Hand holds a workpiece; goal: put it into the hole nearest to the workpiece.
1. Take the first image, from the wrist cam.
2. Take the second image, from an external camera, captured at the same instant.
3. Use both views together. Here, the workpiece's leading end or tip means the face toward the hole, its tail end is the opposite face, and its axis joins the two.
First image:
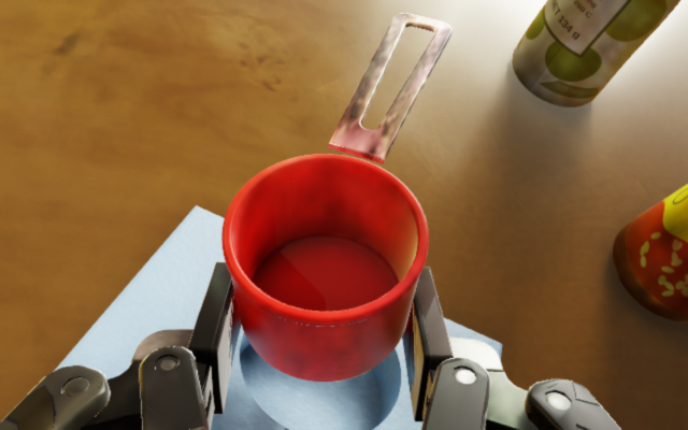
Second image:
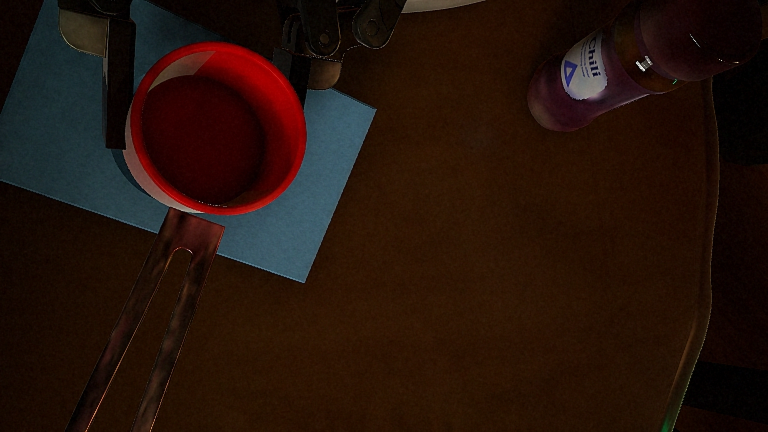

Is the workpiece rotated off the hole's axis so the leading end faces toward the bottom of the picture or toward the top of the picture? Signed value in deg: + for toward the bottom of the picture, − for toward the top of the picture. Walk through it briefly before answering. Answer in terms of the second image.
Leading end at x=199, y=142
30 mm back along its center line: x=221, y=131
If it were straight, that would be at x=194, y=145
The difference has a component of 13.5 px toward the top of the picture
At about 3.41 px/mm, that's 13.5 / 3.41 = 4.0 mm
Its tail end leans asin(4.0 / 30) = 8° that way, so its leading end points toward the bottom of the picture
=> +8
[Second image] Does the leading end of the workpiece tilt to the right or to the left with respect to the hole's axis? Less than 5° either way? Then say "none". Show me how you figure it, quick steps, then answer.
Leading end at x=199, y=142
30 mm back along its center line: x=221, y=131
If it were straight, that would be at x=194, y=145
The difference has a component of 27.8 px to the right
At about 3.54 px/mm, that's 27.8 / 3.54 = 7.9 mm
Its tail end leans asin(7.9 / 30) = 15° that way, so its leading end points to the left
=> Left
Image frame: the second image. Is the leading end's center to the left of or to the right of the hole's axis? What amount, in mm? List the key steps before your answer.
Leading end at x=199, y=142, hole at x=184, y=137
Gap along the axis ≈ 28.5 mm
Pushed straight in, it lands at x=203, y=140
Its miss has a component of 18.9 px to the right
Scale that way ≈ 2.66 px/mm
Offset = 18.9 / 2.66 = 7.1 mm
=> Right, 7.1 mm
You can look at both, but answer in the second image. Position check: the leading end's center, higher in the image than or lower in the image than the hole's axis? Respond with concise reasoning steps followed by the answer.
Leading end at x=199, y=142, hole at x=184, y=137
Gap along the axis ≈ 28.5 mm
Pushed straight in, it lands at x=203, y=140
Its miss has a component of 2.9 px toward the bottom of the picture
Scale that way ≈ 2.54 px/mm
Offset = 2.9 / 2.54 = 1.1 mm
=> Lower
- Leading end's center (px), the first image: x=324, y=301
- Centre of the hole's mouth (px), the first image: x=322, y=358
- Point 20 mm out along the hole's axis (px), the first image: x=340, y=323
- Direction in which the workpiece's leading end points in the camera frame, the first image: [-0.04, 0.61, 0.79]
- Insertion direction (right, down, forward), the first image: [-0.29, 0.70, 0.65]
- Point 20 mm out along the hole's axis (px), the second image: x=180, y=138
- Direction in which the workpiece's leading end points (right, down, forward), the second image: [-0.52, -0.01, 0.86]
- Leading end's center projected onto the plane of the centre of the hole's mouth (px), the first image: x=301, y=354
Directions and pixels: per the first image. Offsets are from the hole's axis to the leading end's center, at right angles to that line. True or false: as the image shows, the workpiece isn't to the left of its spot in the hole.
False
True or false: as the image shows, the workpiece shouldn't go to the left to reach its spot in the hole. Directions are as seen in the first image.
True
